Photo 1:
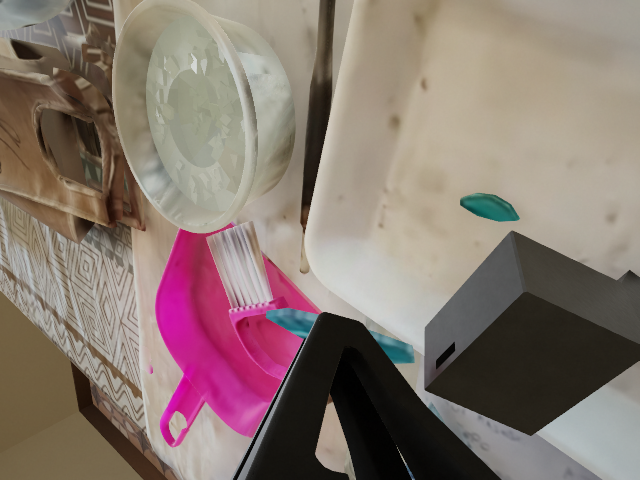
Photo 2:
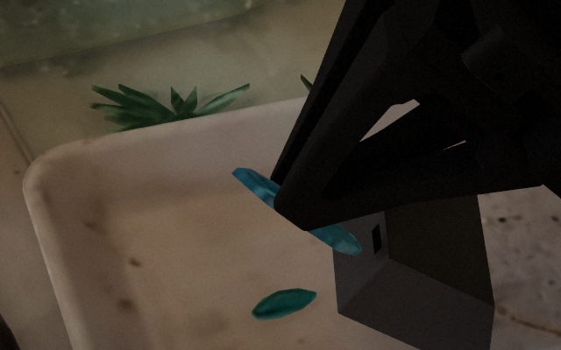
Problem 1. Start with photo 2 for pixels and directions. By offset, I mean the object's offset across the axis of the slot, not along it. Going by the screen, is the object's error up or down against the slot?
The error is down on the screen.

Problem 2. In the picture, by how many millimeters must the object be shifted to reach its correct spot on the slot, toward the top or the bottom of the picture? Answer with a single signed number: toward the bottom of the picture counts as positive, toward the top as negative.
-6 mm

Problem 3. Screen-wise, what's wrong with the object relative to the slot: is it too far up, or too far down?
It's too far down on the screen.

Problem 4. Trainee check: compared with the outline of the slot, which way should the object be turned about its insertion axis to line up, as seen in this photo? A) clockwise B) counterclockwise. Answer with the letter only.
A

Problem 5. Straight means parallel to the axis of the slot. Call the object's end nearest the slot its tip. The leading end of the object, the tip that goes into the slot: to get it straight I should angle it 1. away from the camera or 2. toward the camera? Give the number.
2

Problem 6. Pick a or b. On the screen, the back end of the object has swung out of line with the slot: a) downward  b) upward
b

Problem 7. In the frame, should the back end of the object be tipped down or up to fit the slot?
down

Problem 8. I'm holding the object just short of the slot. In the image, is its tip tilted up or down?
Down

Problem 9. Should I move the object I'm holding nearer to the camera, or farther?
I should move it farther.

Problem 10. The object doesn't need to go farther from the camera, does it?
Yes, it does.

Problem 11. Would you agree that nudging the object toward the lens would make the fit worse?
Yes
